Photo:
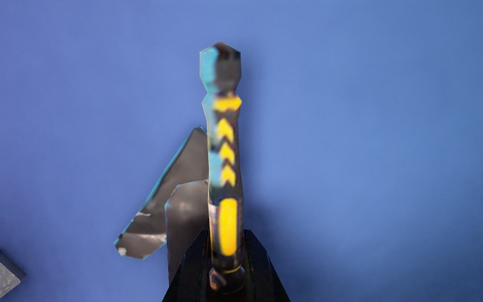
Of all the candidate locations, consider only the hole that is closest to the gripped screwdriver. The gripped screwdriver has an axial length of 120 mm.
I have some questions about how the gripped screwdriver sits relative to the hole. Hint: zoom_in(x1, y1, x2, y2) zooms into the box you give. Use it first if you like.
zoom_in(150, 132, 320, 302)
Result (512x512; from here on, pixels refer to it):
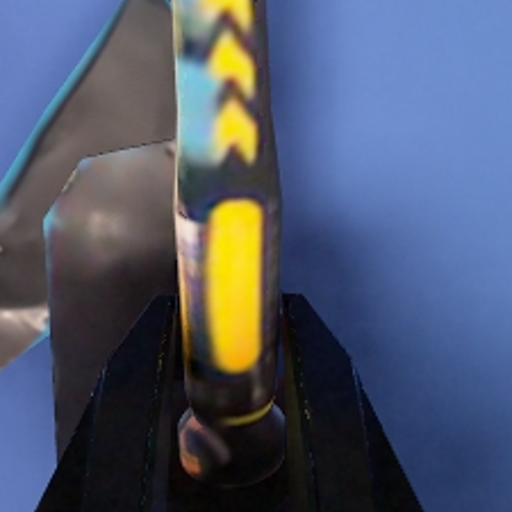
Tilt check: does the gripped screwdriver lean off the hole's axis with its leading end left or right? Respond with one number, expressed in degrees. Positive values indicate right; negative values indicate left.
-1
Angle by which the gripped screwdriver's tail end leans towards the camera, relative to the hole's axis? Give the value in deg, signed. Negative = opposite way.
-2
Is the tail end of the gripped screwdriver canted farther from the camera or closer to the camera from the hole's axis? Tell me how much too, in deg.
2 degrees farther
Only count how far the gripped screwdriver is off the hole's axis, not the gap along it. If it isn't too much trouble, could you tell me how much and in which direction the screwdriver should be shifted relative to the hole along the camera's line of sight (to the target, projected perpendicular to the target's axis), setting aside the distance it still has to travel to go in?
3 mm toward the camera
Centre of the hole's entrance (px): x=233, y=472
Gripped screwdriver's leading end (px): x=232, y=453
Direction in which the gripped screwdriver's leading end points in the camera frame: [0.00, 0.91, 0.42]
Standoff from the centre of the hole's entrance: 1 mm
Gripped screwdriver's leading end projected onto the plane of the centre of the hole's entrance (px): x=233, y=458
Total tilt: 2 degrees
